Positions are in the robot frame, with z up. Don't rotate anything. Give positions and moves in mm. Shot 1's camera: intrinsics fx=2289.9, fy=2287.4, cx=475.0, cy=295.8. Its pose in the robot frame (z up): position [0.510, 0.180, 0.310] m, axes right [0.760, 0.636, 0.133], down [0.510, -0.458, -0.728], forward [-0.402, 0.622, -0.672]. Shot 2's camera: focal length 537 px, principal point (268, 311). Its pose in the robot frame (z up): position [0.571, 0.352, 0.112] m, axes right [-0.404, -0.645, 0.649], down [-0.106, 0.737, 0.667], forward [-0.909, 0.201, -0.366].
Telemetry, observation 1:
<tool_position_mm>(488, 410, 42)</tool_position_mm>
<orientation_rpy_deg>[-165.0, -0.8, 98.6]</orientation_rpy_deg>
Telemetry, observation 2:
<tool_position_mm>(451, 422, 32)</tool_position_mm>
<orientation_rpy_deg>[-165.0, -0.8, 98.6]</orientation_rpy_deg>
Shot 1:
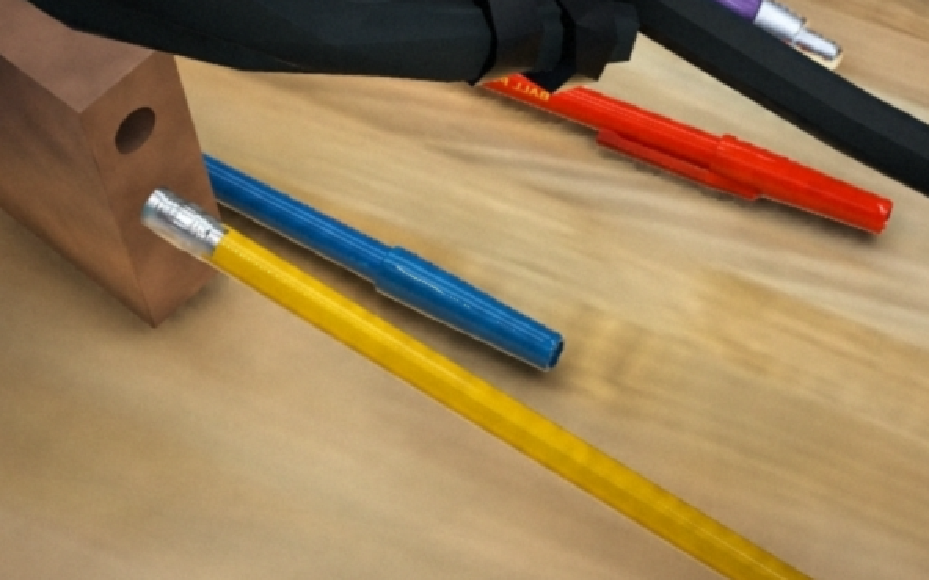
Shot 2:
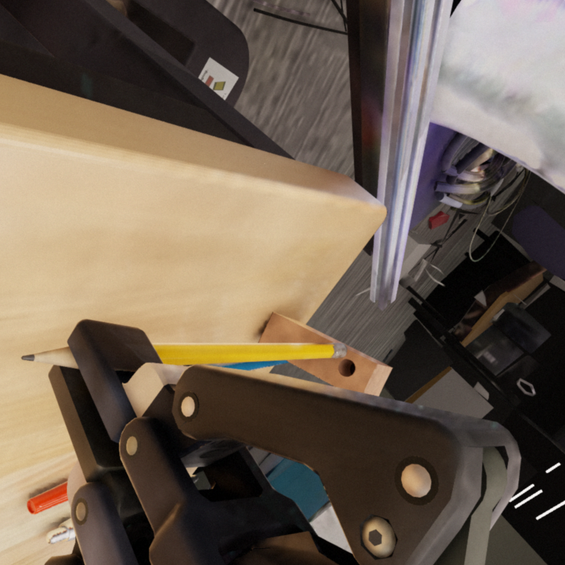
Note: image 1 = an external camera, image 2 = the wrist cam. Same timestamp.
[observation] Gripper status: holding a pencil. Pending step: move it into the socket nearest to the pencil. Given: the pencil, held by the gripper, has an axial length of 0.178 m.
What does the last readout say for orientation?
[-165.0, -0.8, 98.6]
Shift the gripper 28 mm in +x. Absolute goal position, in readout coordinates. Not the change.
(479, 422, 32)
